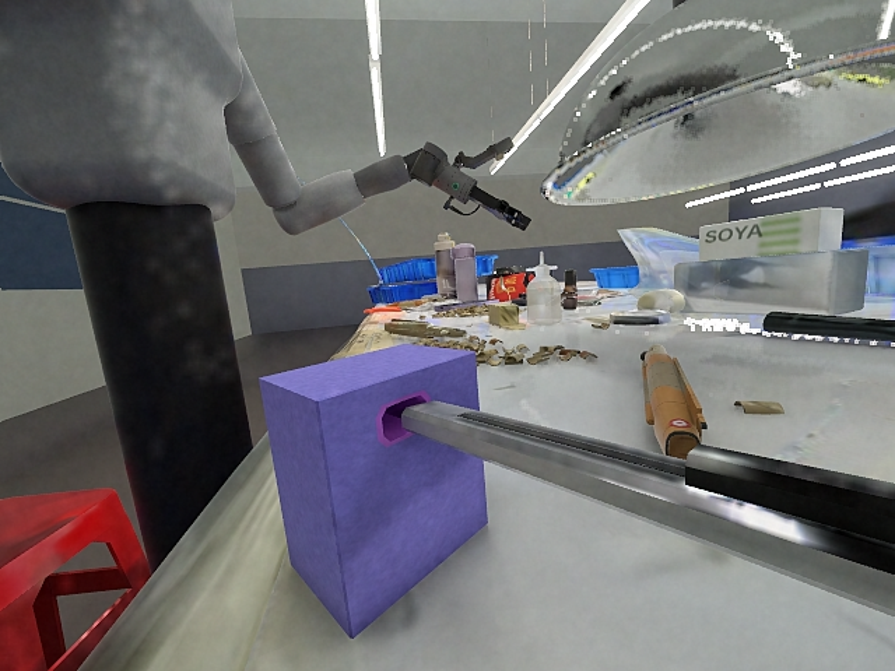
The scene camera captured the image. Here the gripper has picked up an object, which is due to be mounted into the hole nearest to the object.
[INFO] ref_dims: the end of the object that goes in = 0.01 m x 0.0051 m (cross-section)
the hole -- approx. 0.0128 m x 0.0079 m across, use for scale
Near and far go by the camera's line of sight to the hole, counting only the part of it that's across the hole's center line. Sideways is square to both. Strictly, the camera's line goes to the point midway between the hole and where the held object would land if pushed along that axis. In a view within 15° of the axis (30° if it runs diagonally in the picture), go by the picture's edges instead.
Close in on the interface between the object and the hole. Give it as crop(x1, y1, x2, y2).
crop(350, 340, 560, 550)
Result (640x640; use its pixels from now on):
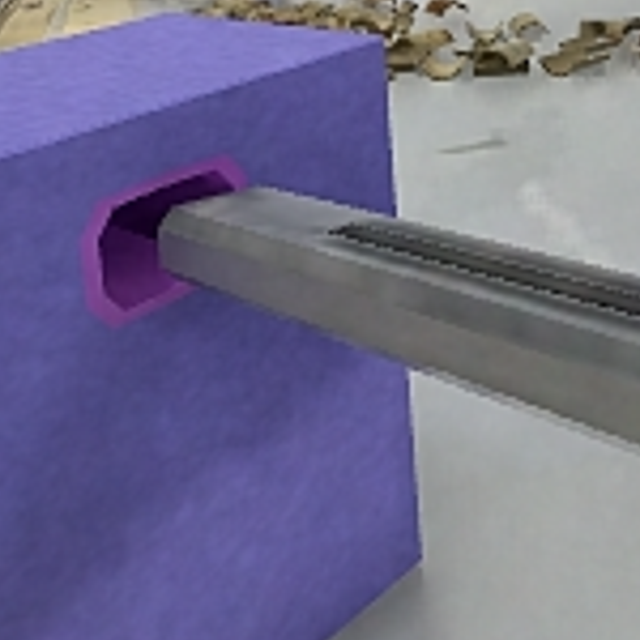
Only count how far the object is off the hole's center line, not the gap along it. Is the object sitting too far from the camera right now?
No
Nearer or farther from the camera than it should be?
nearer
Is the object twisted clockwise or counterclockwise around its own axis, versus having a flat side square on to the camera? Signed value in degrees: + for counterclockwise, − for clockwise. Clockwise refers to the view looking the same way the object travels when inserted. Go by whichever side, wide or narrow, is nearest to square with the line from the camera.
26
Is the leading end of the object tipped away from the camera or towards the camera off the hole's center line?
away
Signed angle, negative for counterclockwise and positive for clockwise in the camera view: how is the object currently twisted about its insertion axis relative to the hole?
5°
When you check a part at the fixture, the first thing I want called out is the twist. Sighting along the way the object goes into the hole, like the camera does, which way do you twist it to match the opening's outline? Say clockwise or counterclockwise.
counterclockwise
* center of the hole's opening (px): (171, 236)
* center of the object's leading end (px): (218, 231)
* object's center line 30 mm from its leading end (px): (572, 338)
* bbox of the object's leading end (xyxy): [158, 187, 274, 276]
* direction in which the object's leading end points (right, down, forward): [-0.64, -0.01, 0.77]
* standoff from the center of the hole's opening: 6 mm
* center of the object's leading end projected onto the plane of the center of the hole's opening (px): (170, 215)
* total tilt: 6°
